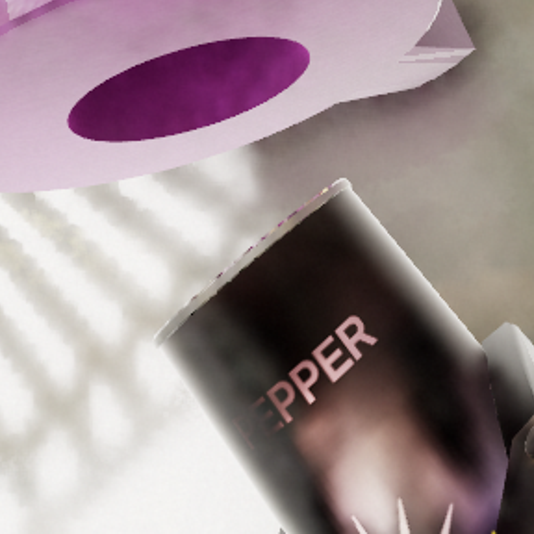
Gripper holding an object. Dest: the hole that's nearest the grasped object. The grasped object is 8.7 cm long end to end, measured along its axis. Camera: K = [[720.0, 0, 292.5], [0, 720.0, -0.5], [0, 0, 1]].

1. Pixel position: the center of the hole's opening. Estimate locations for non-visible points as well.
[194, 94]

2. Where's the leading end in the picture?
[253, 255]

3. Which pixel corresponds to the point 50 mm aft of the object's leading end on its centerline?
[448, 516]

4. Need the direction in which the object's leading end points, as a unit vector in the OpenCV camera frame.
[-0.63, -0.72, 0.29]

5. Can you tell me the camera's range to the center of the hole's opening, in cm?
13.1 cm

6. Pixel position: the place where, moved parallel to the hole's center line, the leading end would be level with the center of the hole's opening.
[209, 109]

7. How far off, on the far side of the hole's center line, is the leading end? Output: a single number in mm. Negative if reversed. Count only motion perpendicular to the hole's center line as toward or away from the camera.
11

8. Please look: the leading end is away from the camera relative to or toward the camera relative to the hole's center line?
Away

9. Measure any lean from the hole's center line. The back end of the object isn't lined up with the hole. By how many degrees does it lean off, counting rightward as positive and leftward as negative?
+20.4°

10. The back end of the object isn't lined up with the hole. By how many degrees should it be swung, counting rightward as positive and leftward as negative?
-20.4°

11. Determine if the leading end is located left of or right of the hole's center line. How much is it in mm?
Right, 2 mm

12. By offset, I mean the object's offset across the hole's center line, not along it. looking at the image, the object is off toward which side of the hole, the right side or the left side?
the right side

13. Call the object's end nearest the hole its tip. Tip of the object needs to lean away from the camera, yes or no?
Yes
